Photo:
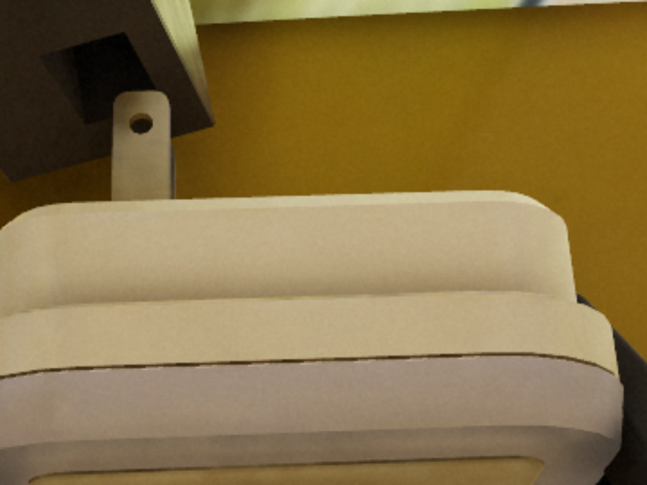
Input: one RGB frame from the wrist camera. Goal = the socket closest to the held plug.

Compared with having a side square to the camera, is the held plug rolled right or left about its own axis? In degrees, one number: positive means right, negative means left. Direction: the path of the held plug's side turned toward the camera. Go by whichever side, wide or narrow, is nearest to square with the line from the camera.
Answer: -4
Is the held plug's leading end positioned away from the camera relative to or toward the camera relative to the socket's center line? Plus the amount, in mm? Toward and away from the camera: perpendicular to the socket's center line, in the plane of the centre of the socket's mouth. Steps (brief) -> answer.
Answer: Leading end at (145, 118), socket at (104, 80)
Gap along the axis ≈ 4.2 mm
Pushed straight in, it lands at (140, 88)
Its miss has a component of 14.5 px away from the camera
Scale that way ≈ 4.29 px/mm
Offset = 14.5 / 4.29 = 3.4 mm
=> away, 3.4 mm
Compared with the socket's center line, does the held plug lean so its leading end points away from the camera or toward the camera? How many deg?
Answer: toward, 2°
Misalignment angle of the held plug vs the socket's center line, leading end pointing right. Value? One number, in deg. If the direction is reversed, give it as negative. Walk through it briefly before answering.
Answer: Leading end at (145, 118)
30 mm back along its center line: (143, 360)
If it were straight, that would be at (189, 351)
The difference has a component of 46.6 px left
At about 9.15 px/mm, that's 46.6 / 9.15 = 5.1 mm
Its back end leans asin(5.1 / 30) = 10° that way, so its leading end points right
=> 10
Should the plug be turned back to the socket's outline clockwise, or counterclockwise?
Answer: counterclockwise
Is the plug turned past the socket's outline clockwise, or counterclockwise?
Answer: clockwise
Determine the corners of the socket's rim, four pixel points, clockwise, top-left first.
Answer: (38, 56), (124, 31), (164, 103), (85, 125)
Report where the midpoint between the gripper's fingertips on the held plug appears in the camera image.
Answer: (279, 346)
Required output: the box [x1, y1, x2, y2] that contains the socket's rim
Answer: [38, 31, 164, 125]
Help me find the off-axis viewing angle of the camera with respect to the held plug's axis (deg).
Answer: 63°
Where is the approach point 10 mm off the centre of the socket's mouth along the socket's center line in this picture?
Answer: (116, 153)
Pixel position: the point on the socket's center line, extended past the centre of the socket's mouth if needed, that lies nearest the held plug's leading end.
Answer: (109, 110)
